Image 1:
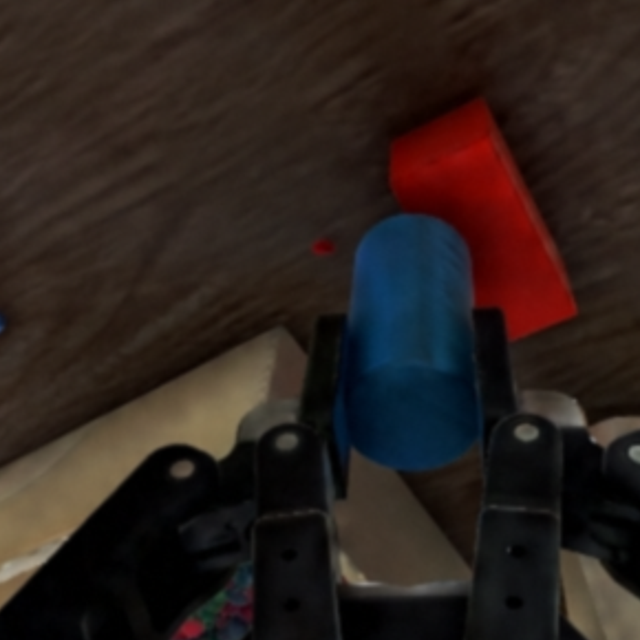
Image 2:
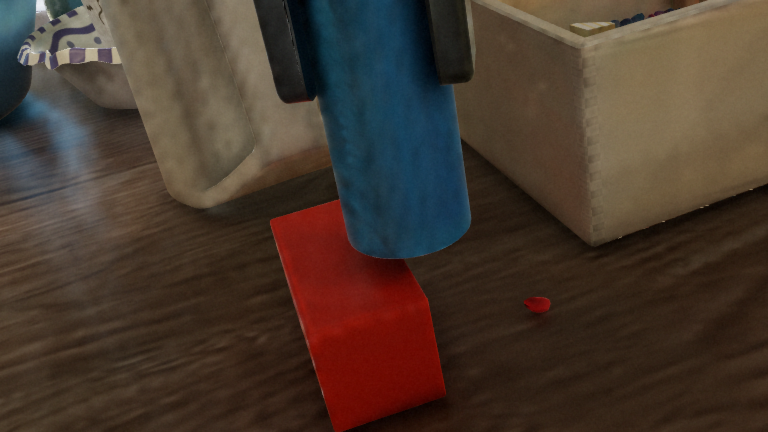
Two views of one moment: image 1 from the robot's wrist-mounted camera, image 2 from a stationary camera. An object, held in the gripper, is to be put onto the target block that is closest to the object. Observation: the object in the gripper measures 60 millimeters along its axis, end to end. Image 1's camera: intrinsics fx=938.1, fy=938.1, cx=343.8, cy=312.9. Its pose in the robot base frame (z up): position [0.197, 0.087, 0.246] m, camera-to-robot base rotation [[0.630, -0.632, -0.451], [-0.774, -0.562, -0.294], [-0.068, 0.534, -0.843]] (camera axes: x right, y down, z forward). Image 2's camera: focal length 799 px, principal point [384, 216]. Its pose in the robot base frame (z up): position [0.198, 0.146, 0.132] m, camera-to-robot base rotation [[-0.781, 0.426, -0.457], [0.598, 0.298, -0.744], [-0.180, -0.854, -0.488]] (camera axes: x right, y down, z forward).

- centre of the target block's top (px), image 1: [486, 252]
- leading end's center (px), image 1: [412, 262]
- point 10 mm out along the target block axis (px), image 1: [488, 271]
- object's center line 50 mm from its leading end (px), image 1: [410, 389]
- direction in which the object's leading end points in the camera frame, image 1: [0.07, -0.58, 0.81]
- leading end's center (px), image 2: [409, 228]
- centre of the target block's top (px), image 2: [339, 253]
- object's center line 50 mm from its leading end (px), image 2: [373, 19]
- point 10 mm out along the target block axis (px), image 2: [330, 219]
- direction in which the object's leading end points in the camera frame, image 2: [0.17, 0.88, 0.44]
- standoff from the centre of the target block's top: 6.5 mm
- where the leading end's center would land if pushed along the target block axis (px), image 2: [413, 251]
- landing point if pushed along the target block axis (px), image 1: [413, 250]
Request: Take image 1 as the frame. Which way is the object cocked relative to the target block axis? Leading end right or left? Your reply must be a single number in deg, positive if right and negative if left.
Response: +0.4
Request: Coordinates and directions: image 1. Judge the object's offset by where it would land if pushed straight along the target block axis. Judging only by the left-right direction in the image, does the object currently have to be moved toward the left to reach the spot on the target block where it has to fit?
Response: No
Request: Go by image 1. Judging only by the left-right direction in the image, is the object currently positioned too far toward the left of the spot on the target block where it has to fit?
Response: Yes
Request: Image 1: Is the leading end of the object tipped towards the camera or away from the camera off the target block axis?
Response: towards
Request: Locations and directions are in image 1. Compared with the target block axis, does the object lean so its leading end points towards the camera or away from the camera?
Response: towards
